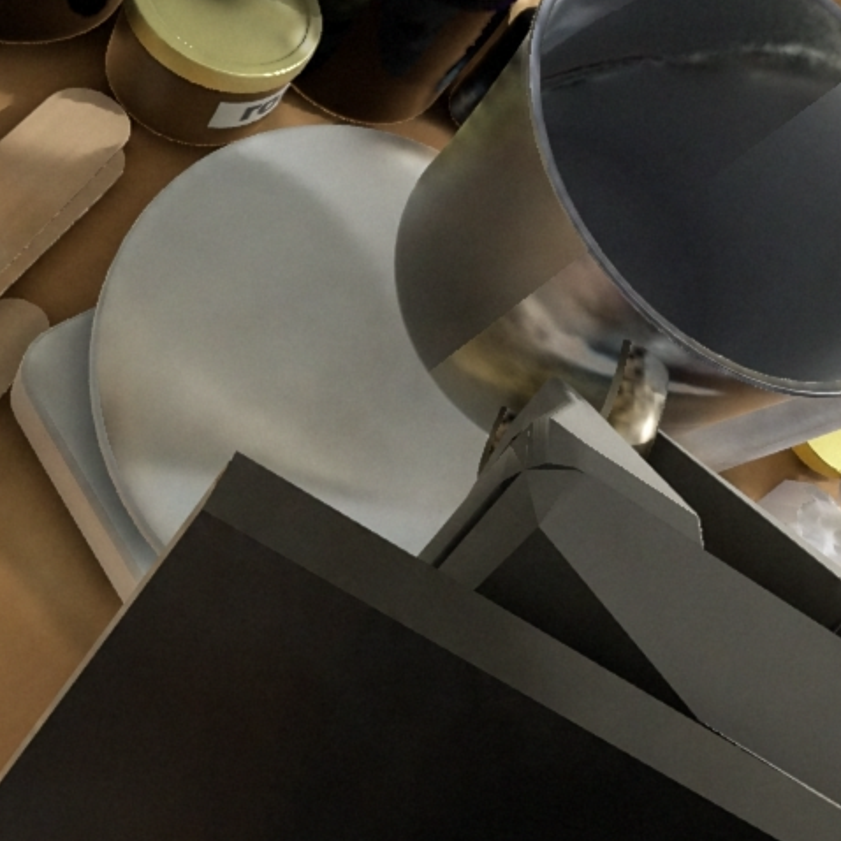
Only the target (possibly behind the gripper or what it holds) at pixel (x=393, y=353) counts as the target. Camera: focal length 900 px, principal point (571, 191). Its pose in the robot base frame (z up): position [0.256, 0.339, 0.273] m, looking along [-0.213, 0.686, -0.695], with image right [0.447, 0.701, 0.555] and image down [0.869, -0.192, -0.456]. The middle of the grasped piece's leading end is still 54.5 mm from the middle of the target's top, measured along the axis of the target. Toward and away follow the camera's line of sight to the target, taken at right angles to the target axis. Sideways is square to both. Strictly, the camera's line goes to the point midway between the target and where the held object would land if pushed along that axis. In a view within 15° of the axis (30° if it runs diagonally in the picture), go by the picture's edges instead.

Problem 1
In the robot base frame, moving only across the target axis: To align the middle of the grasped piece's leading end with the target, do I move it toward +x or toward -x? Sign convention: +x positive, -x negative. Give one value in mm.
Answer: -8

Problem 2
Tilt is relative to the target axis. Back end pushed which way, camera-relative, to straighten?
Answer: Away from the camera.

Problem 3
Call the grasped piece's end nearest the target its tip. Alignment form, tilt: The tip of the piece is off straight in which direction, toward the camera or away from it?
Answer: The tip is off straight by 7° away from the camera.

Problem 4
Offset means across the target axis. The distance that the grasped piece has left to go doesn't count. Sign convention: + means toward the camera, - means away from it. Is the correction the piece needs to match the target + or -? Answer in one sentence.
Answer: The correction is +.

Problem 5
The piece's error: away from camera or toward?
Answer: Away from the camera.

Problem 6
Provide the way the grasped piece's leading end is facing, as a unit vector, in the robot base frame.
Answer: [-0.01, 0.13, -0.99]

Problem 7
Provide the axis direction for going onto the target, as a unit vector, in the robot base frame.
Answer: [0.00, 0.00, -1.00]
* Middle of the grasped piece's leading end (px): (557, 288)
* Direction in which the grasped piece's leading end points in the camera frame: [-0.47, 0.42, 0.78]
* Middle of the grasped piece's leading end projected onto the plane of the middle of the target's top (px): (460, 356)
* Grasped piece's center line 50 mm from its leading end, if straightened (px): (678, 203)
